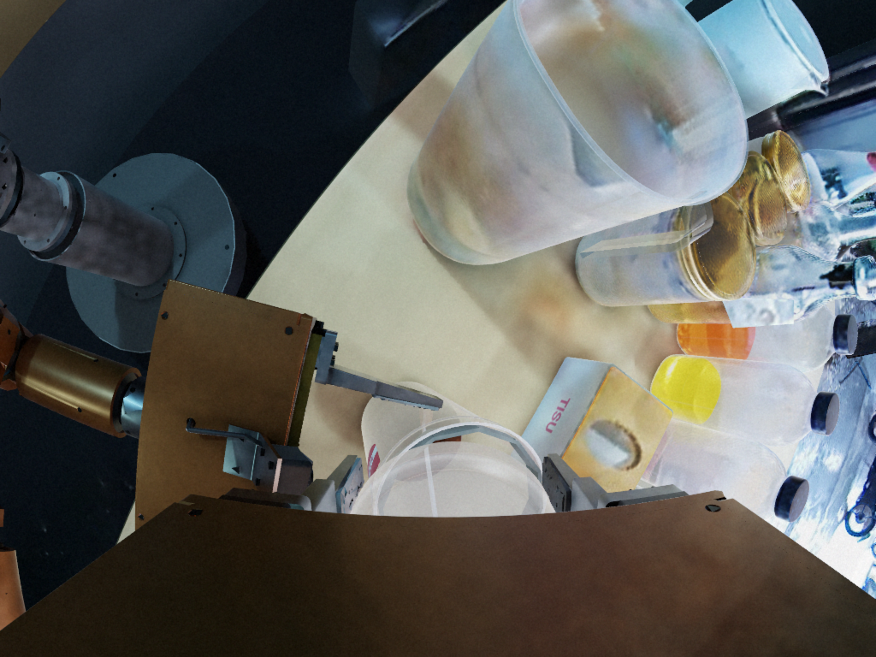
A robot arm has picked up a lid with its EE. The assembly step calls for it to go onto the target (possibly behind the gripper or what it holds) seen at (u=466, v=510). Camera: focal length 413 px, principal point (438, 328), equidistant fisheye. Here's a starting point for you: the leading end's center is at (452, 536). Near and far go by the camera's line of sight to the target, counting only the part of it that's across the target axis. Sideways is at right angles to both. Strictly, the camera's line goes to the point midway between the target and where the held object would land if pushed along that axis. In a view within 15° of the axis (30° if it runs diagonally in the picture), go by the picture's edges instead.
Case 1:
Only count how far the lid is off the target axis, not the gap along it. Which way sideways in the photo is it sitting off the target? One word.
left

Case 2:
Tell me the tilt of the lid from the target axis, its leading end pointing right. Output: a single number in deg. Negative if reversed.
13

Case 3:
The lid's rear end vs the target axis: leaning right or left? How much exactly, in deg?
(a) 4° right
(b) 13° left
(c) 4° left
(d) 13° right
b

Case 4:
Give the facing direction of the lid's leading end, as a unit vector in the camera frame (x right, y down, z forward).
[0.01, -0.02, 1.00]

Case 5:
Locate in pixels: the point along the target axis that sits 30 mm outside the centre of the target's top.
(486, 537)

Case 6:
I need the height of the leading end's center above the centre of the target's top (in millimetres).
17.6

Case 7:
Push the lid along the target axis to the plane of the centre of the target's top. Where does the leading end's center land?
(443, 520)
